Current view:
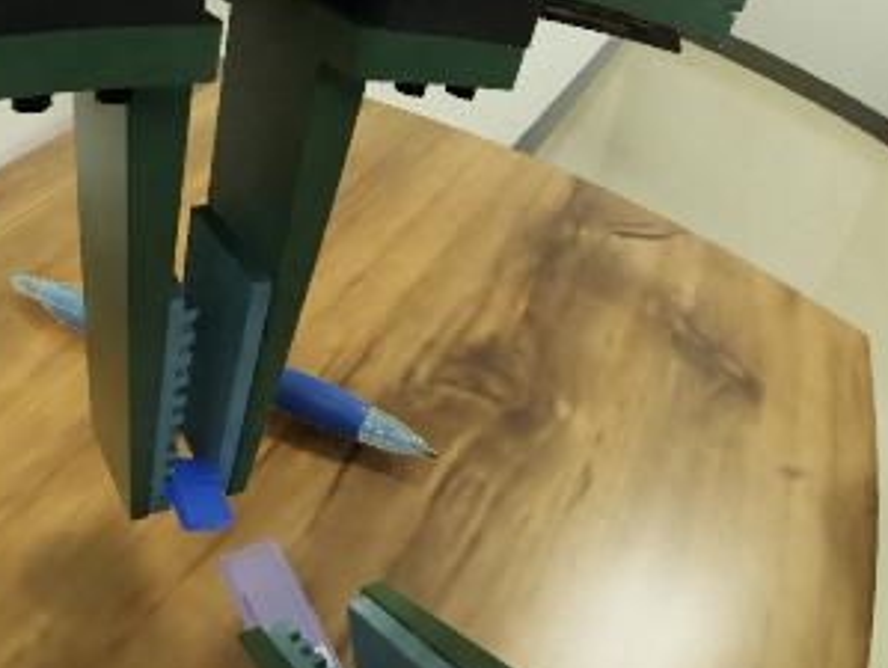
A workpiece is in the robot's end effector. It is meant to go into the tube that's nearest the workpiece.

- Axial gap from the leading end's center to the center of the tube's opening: 3 mm

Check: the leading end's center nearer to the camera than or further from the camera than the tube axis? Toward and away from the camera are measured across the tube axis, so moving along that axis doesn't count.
Nearer
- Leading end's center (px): [209, 525]
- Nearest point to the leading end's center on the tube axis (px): [239, 538]
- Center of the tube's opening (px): [246, 552]

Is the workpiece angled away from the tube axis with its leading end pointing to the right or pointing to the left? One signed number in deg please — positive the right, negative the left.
-2

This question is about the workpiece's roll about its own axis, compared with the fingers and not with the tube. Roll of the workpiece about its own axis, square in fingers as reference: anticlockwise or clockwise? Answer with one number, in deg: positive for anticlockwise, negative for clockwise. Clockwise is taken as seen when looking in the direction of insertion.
21
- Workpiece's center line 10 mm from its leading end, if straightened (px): [188, 480]

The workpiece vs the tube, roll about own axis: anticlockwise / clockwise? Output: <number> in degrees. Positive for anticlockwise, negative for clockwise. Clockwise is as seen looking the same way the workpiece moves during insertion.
29
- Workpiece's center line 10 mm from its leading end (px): [188, 477]

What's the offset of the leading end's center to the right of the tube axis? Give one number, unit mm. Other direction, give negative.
-4

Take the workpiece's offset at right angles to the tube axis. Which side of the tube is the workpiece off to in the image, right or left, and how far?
Left, 4 mm
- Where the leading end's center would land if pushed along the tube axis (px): [216, 541]

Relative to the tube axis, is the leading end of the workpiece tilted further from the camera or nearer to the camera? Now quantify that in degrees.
Further, 6°
